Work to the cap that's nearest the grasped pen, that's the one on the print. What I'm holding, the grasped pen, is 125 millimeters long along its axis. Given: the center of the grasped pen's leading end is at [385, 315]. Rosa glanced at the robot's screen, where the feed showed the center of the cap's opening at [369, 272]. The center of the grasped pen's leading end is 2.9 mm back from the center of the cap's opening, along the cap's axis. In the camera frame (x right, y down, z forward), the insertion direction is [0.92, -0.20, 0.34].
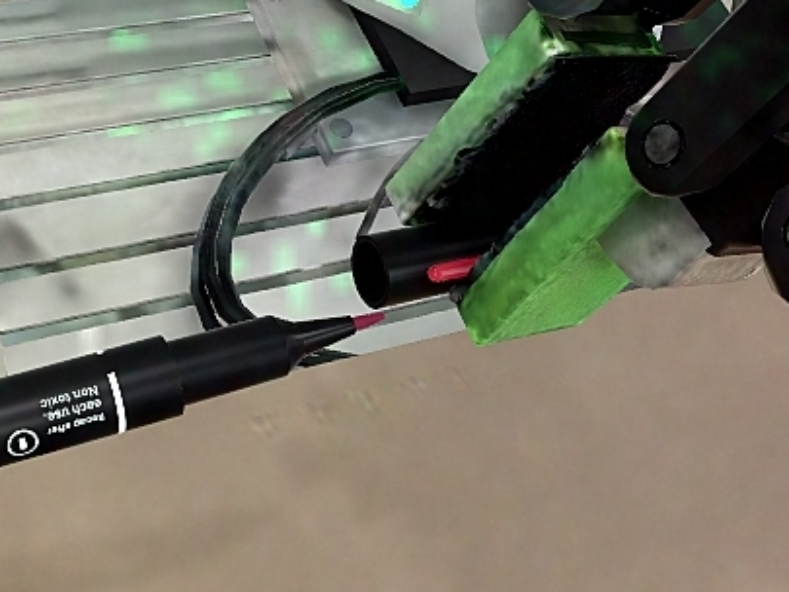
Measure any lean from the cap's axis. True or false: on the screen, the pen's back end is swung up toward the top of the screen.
False
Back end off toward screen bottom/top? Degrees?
Toward screen bottom, 2.9°
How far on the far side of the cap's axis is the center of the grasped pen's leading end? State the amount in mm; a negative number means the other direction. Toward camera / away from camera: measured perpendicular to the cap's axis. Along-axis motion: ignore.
-7.2
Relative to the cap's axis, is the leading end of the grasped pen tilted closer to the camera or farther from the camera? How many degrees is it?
4.9° closer
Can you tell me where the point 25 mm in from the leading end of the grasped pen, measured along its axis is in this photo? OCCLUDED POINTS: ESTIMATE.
[213, 363]
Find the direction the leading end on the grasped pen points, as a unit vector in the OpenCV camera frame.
[0.93, -0.26, 0.25]
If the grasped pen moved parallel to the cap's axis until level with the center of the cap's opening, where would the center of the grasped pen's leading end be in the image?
[403, 311]
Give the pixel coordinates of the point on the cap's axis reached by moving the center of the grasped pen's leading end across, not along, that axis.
[351, 276]
